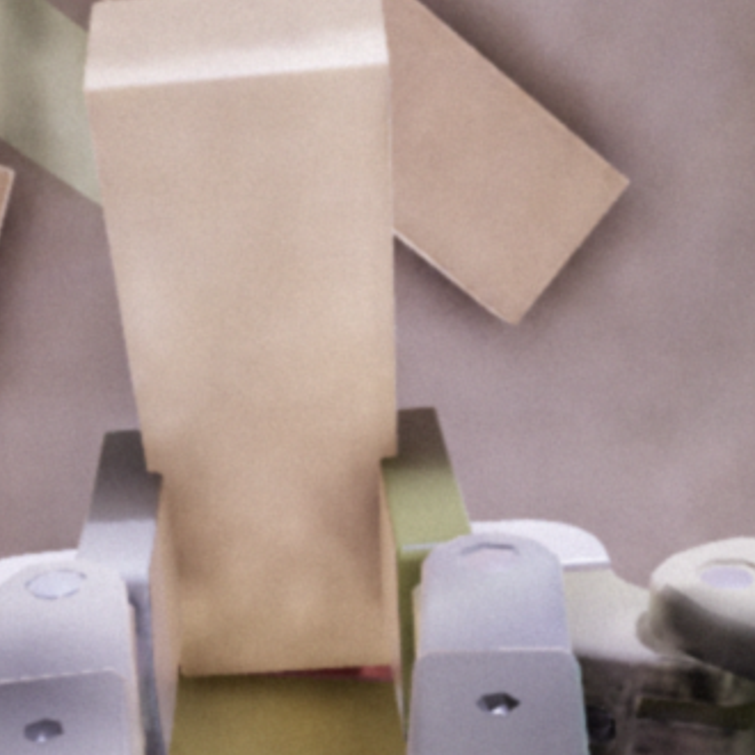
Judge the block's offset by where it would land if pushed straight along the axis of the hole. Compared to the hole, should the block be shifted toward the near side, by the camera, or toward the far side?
Toward the far side, 2.8 mm.

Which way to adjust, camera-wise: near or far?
Far.

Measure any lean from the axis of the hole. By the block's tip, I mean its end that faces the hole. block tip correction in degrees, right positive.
-12

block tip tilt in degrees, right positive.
12
